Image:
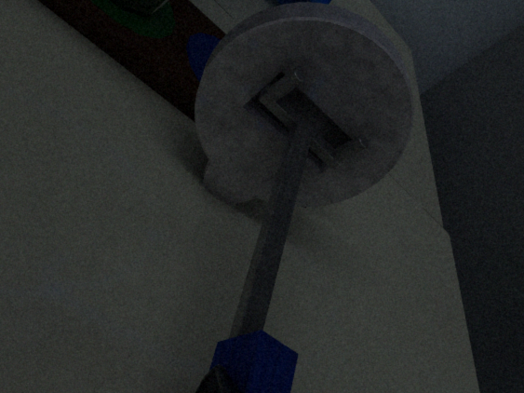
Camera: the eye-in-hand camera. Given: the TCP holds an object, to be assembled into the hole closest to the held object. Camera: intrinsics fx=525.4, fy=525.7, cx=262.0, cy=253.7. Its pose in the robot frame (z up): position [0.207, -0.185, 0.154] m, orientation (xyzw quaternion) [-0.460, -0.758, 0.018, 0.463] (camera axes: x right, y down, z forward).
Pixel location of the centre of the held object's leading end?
(316, 116)
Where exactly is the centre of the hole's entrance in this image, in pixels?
(302, 127)
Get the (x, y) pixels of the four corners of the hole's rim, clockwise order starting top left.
(242, 106), (281, 71), (359, 146), (319, 174)
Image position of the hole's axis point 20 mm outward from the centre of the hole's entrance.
(300, 154)
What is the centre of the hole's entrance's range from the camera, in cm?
23.6 cm
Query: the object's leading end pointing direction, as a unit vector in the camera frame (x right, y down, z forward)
[0.22, -0.80, 0.56]
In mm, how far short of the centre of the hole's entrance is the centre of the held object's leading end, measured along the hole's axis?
6 mm
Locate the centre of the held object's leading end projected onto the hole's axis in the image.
(301, 134)
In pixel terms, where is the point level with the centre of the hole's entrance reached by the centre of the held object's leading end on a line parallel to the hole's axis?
(316, 108)
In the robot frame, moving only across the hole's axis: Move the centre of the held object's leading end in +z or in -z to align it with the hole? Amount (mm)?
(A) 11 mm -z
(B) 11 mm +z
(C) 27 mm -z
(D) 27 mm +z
A
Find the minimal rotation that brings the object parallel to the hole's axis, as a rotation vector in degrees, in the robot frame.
[1, -11, 1]
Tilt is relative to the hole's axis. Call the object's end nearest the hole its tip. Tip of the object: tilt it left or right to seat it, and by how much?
Left by 9°
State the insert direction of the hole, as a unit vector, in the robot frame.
[-1.00, -0.10, 0.00]
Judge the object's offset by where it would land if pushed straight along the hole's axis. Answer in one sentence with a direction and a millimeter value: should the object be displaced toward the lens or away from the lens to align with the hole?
It should be displaced 9 mm away from the lens.
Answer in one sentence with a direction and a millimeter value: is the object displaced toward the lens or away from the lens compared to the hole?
It is displaced 9 mm toward the lens.
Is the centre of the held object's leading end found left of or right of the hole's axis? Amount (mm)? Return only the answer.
Right, 6 mm
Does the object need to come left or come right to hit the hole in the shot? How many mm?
Left, 6 mm
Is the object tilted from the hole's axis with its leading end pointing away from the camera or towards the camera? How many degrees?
Towards, 7°
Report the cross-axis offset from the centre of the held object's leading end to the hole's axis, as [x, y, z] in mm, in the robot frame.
[-0.2, 2.3, -10.6]
